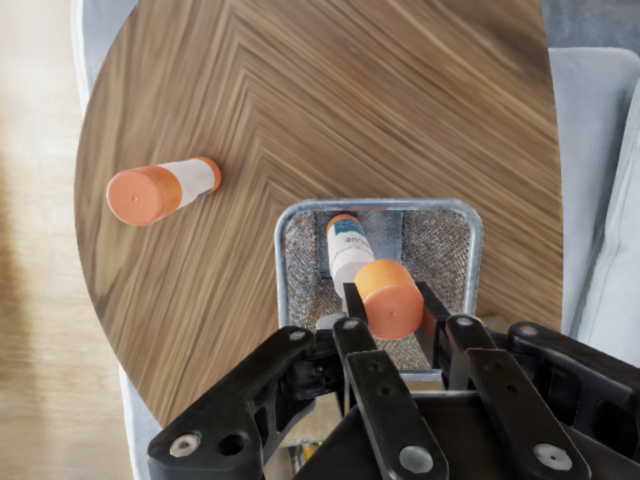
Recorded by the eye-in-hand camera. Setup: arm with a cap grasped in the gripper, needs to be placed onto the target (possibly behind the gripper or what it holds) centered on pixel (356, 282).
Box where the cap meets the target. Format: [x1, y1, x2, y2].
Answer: [300, 200, 440, 340]
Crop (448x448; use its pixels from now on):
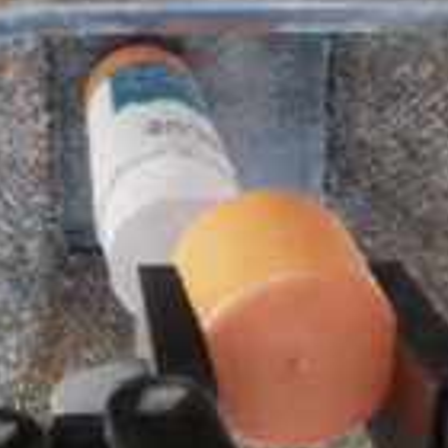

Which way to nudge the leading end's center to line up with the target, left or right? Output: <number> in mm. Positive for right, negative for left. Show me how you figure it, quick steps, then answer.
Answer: Leading end at (262, 274), target at (181, 262)
Gap along the axis ≈ 15.0 mm
Pushed straight on, it lands at (246, 235)
Its miss has a component of 69.7 px right
Scale that way ≈ 6.22 px/mm
Offset = 69.7 / 6.22 = 11.2 mm
So: -11.2

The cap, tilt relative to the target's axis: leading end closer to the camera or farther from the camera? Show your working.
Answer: If it were straight, the cap would be seen about 26° from end-on
It's seen about 30° from end-on
Its rear end leans 30 - 26 = 4° farther from the camera, so its leading end points closer to the camera
So: closer

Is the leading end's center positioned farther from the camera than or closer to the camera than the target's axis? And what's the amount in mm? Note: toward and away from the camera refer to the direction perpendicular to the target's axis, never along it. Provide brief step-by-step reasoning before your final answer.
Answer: Leading end at (262, 274), target at (181, 262)
Gap along the axis ≈ 15.0 mm
Pushed straight on, it lands at (246, 235)
Its miss has a component of 5.9 px closer to the camera
Scale that way ≈ 5.71 px/mm
Offset = 5.9 / 5.71 = 1.0 mm
So: 1.0 mm closer

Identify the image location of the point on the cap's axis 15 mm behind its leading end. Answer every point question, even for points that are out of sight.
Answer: (283, 326)

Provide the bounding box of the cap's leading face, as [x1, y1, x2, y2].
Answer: [169, 188, 355, 355]

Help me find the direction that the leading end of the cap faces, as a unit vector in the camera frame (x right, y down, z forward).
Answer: [-0.03, -0.35, 0.94]

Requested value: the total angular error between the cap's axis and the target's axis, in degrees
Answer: 4
